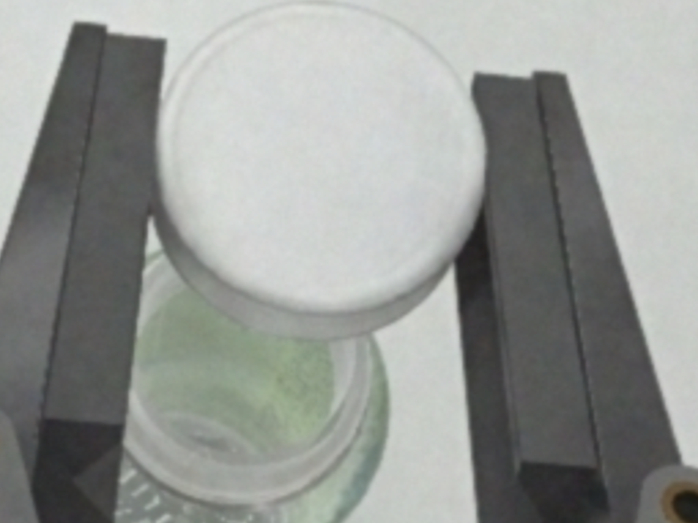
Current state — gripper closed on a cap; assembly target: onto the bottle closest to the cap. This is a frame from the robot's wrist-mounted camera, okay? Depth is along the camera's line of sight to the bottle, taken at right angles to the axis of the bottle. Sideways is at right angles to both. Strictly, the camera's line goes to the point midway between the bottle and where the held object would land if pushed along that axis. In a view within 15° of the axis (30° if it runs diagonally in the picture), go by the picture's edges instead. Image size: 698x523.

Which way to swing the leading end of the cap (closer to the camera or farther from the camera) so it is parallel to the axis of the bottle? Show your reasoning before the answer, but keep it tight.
If it were straight, the cap would be seen about 23° from end-on
It's seen about 20° from end-on
Its upper end leans 23 - 20 = 3° closer to the camera, so its leading end points farther from the camera
Answer: Closer

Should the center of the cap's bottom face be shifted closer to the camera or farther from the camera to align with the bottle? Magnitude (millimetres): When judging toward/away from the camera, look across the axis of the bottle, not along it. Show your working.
Leading end at (309, 184), bottle at (246, 343)
Gap along the axis ≈ 32.4 mm
Pushed straight on, it lands at (277, 264)
Its miss has a component of 85.0 px farther from the camera
Scale that way ≈ 6.67 px/mm
Offset = 85.0 / 6.67 = 12.7 mm
Answer: 12.7 mm closer

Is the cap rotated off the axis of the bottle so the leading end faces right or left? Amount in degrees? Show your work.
Leading end at (309, 184)
10 mm back along its center line: (319, 157)
If it were straight, that would be at (321, 154)
The difference has a component of 1.2 px left
At about 8.4 px/mm, that's 1.2 / 8.4 = 0.1 mm
Its upper end leans asin(0.1 / 10) = 1° that way, so its leading end points right
Answer: 1° right
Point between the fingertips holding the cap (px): (311, 106)
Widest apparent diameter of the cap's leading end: 324 px
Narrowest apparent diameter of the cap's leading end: 303 px
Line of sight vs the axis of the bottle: 16°
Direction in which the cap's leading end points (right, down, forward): [-0.09, 0.33, 0.94]
